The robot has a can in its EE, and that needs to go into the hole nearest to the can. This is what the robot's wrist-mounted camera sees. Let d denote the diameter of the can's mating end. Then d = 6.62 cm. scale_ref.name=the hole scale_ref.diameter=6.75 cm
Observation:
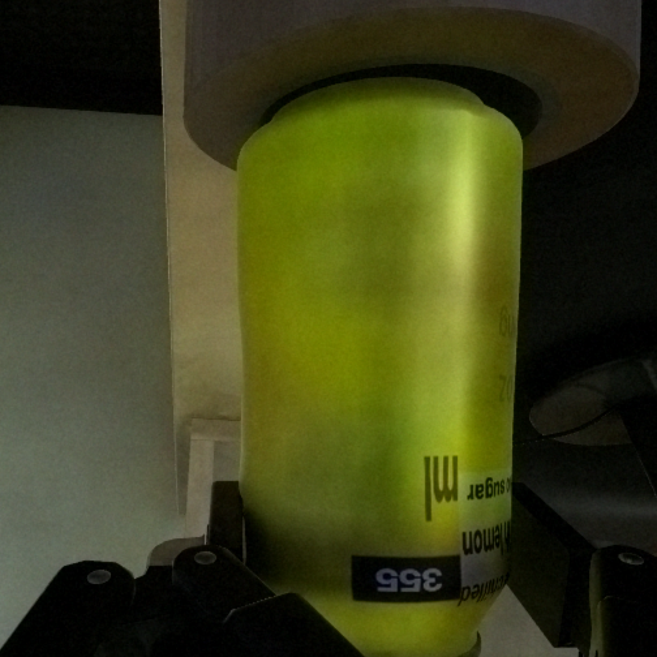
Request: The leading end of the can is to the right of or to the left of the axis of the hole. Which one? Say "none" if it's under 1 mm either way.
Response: left

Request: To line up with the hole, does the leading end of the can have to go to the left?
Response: no

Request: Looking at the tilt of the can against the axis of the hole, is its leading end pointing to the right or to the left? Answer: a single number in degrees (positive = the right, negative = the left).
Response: 0

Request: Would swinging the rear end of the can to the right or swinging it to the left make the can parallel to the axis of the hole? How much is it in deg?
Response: 0°

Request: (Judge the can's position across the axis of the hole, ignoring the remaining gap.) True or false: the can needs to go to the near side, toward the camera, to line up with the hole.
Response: False

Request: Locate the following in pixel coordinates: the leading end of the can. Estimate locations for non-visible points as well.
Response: (374, 123)

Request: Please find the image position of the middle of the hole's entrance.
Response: (392, 131)

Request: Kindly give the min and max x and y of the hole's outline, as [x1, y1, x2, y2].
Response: [257, 63, 542, 175]

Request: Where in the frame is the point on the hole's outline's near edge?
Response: (396, 64)

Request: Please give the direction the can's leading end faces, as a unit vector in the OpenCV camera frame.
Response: [0.02, -1.00, -0.01]

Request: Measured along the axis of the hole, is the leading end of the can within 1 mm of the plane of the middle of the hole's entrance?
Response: yes

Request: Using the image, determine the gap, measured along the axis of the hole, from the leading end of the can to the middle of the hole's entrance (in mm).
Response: 0.1 mm

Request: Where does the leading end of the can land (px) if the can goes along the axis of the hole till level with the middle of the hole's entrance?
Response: (374, 123)
